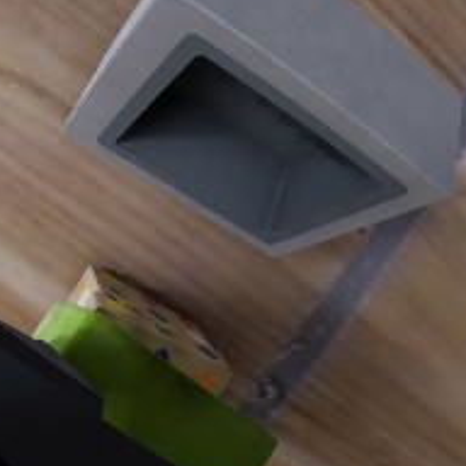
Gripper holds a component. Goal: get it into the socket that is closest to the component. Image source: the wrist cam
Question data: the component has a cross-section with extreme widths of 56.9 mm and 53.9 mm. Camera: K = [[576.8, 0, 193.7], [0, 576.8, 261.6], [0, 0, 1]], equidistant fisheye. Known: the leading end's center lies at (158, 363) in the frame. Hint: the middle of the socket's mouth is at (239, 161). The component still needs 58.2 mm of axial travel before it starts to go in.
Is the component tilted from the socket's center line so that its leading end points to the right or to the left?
right
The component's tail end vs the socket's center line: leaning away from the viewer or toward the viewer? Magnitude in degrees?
7° away
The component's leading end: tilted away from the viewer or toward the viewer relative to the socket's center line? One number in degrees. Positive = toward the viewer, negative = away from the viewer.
7
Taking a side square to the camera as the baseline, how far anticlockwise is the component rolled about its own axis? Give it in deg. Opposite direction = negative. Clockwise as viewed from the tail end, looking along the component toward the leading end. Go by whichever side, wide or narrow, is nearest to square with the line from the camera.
-20
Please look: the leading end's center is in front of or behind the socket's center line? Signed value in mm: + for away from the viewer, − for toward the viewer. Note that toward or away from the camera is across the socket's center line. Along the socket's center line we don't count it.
14.8
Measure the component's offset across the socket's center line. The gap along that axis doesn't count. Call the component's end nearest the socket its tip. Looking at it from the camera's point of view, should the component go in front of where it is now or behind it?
front
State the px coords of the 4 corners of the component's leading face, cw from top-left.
(58, 297), (95, 308), (283, 440), (199, 398)
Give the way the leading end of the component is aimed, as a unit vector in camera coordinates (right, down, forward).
[0.55, -0.80, 0.24]
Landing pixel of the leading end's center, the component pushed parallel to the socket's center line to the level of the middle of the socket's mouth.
(227, 185)
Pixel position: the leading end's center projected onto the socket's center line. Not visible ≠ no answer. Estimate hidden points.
(165, 354)
